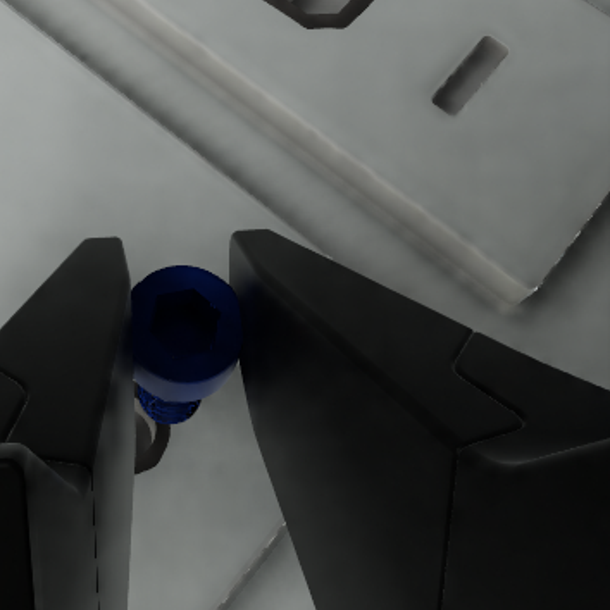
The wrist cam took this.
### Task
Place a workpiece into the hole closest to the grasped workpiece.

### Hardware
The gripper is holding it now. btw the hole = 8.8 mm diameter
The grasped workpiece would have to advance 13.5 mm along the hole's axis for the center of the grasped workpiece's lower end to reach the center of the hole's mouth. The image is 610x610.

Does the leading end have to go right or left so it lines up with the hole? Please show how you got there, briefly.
Leading end at (169, 392), hole at (124, 426)
Gap along the axis ≈ 13.5 mm
Pushed straight in, it lands at (160, 412)
Its miss has a component of 36.9 px right
Scale that way ≈ 7.22 px/mm
Offset = 36.9 / 7.22 = 5.1 mm
Answer: Left
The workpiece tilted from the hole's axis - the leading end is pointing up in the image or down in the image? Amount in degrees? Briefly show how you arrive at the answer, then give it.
Leading end at (169, 392)
20 mm back along its center line: (179, 345)
If it were straight, that would be at (185, 353)
The difference has a component of 7.7 px up in the image
At about 9.02 px/mm, that's 7.7 / 9.02 = 0.9 mm
Its top leans asin(0.9 / 20) = 3° that way, so its leading end points down in the image
Answer: 3 degrees down
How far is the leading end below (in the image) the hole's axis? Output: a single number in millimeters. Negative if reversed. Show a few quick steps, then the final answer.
Leading end at (169, 392), hole at (124, 426)
Gap along the axis ≈ 13.5 mm
Pushed straight in, it lands at (160, 412)
Its miss has a component of 13.7 px up in the image
Scale that way ≈ 7.33 px/mm
Offset = 13.7 / 7.33 = 1.9 mm
Answer: -1.9
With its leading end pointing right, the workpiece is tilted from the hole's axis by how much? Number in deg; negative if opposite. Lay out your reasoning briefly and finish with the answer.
Leading end at (169, 392)
20 mm back along its center line: (179, 345)
If it were straight, that would be at (185, 353)
The difference has a component of 5.4 px left
At about 9.14 px/mm, that's 5.4 / 9.14 = 0.6 mm
Its top leans asin(0.6 / 20) = 2° that way, so its leading end points right
Answer: 2
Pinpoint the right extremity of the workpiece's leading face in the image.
(201, 391)
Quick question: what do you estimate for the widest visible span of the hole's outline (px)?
65
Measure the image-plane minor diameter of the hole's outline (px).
63
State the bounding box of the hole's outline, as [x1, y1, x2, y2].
[92, 394, 156, 459]
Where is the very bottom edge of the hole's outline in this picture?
(125, 459)
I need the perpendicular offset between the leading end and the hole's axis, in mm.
5.4
